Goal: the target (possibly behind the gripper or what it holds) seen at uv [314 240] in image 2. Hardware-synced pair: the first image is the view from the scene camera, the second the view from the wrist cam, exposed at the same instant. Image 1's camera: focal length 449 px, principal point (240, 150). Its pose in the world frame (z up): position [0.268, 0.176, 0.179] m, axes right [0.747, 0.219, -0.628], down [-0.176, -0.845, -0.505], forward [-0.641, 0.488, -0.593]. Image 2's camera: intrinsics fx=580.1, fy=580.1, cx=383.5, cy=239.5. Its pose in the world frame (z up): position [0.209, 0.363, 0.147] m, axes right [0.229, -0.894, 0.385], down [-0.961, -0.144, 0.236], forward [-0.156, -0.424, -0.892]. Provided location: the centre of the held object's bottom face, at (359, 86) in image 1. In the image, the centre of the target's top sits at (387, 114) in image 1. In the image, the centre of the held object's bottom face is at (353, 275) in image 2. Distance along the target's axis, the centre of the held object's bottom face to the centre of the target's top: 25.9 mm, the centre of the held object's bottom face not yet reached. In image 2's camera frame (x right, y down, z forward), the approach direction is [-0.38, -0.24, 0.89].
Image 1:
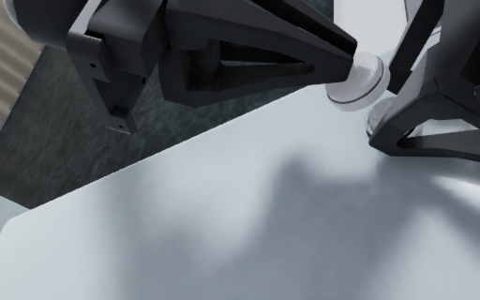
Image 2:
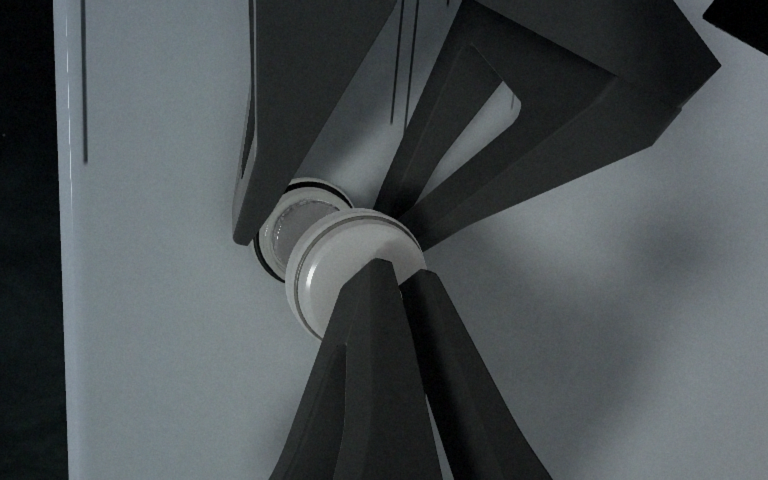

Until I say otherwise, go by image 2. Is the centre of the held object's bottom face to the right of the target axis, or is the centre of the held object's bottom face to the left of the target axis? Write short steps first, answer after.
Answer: Leading end at (353, 275), target at (314, 240)
Gap along the axis ≈ 25.9 mm
Pushed straight on, it lands at (318, 246)
Its miss has a component of 3.9 px to the right
Scale that way ≈ 3.84 px/mm
Offset = 3.9 / 3.84 = 1.0 mm
Answer: right
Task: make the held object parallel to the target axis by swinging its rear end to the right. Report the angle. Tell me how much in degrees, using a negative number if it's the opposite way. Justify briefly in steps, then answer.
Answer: Leading end at (353, 275)
10 mm back along its center line: (369, 289)
If it were straight, that would be at (370, 290)
The difference has a component of 1.1 px to the left
At about 4.75 px/mm, that's 1.1 / 4.75 = 0.2 mm
Its rear end leans asin(0.2 / 10) = 1° that way, so its leading end points to the right
Answer: 1
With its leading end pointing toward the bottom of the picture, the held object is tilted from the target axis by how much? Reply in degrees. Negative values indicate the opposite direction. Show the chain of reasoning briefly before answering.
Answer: Leading end at (353, 275)
10 mm back along its center line: (369, 289)
If it were straight, that would be at (370, 290)
The difference has a component of 0.9 px toward the top of the picture
At about 4.77 px/mm, that's 0.9 / 4.77 = 0.2 mm
Its rear end leans asin(0.2 / 10) = 1° that way, so its leading end points toward the bottom of the picture
Answer: 1
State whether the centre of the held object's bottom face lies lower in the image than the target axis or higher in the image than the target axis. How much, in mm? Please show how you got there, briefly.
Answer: Leading end at (353, 275), target at (314, 240)
Gap along the axis ≈ 25.9 mm
Pushed straight on, it lands at (318, 246)
Its miss has a component of 6.4 px toward the bottom of the picture
Scale that way ≈ 3.82 px/mm
Offset = 6.4 / 3.82 = 1.7 mm
Answer: lower, 1.7 mm
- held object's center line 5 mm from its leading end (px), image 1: (355, 79)
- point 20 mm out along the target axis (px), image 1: (368, 90)
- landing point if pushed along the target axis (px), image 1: (384, 117)
